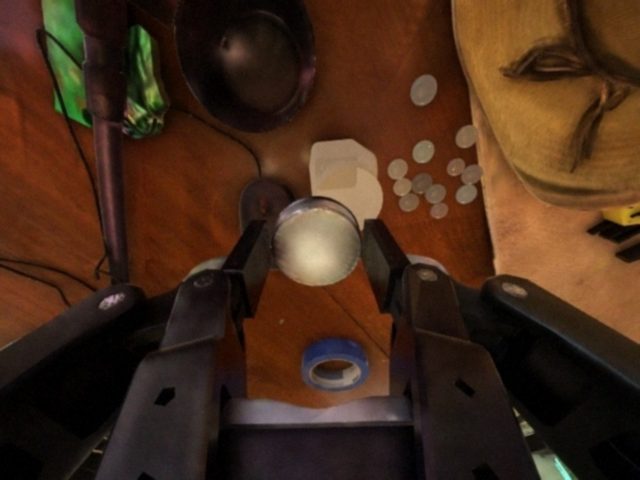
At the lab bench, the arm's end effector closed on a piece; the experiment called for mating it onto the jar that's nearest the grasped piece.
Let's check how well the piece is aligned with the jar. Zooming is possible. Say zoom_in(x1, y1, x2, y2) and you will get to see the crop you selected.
zoom_in(210, 160, 400, 350)
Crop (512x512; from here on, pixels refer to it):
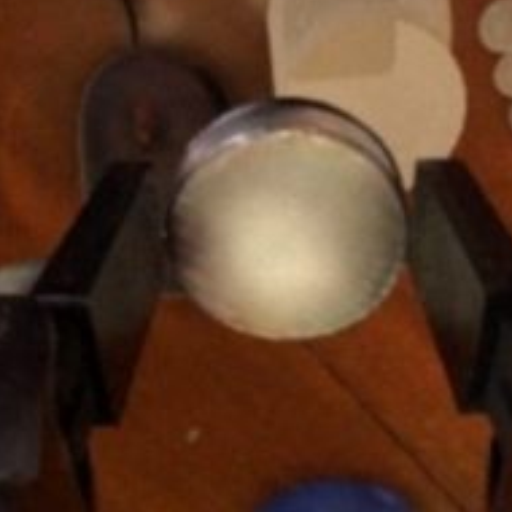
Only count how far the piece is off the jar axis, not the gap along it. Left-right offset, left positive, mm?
20 mm
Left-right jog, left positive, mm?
-20 mm
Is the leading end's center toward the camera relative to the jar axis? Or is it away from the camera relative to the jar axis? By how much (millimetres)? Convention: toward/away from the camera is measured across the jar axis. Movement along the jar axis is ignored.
away, 9 mm
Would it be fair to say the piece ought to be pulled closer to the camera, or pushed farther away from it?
pulled
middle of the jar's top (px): [374, 116]
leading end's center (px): [287, 211]
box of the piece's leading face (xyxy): [171, 96, 403, 305]
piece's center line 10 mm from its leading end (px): [287, 238]
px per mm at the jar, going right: 4.9
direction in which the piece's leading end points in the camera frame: [-0.01, -0.48, 0.88]
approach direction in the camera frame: [-0.01, -0.49, 0.87]
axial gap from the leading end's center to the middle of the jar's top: 19 mm
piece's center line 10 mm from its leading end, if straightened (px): [287, 239]
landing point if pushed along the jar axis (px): [288, 169]
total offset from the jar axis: 21 mm
